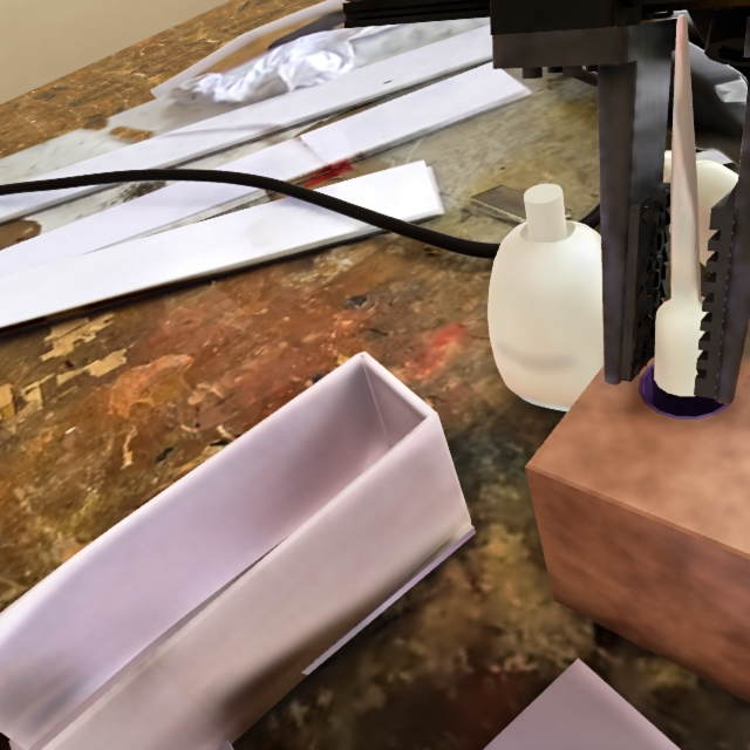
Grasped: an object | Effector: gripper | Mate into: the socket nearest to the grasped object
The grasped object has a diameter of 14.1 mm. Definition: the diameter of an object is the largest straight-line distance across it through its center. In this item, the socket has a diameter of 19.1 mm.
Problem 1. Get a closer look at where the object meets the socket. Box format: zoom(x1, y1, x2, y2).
zoom(390, 140, 750, 500)
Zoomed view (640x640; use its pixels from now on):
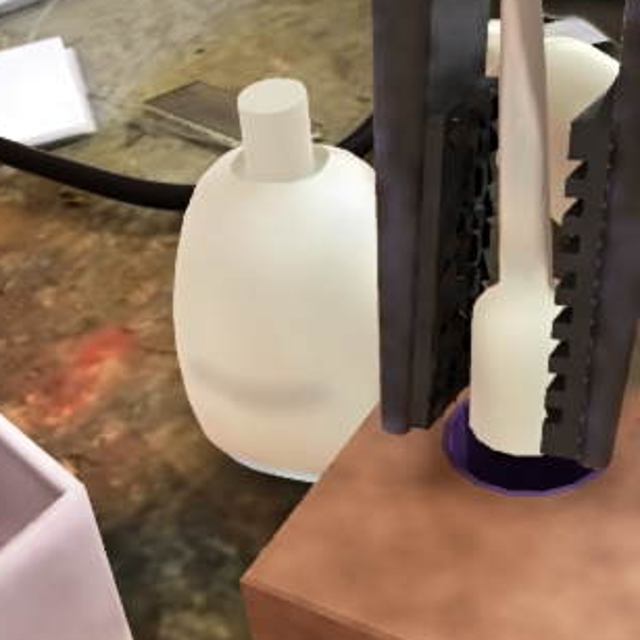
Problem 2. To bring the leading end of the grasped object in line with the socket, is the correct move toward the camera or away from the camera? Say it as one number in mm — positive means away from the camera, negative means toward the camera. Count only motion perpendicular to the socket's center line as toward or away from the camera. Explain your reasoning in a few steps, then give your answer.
Lower end at x=529, y=419, socket at x=528, y=436
Gap along the axis ≈ 3.1 mm
Pushed straight in, it lands at x=529, y=436
Its miss has a component of 0.0 px toward the camera
Scale that way ≈ 5.5 px/mm
Offset = 0.0 / 5.5 = 0.0 mm
Final answer: 0.0
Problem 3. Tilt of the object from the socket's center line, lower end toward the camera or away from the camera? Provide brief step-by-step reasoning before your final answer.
If it were straight, the object would be seen about 46° from end-on
It's seen about 51° from end-on
Its top leans 51 - 46 = 5° away from the camera, so its lower end points toward the camera
Final answer: toward
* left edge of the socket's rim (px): x=448, y=437
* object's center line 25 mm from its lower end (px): x=526, y=253
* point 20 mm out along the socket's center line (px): x=527, y=317
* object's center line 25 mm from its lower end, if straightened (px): x=527, y=264
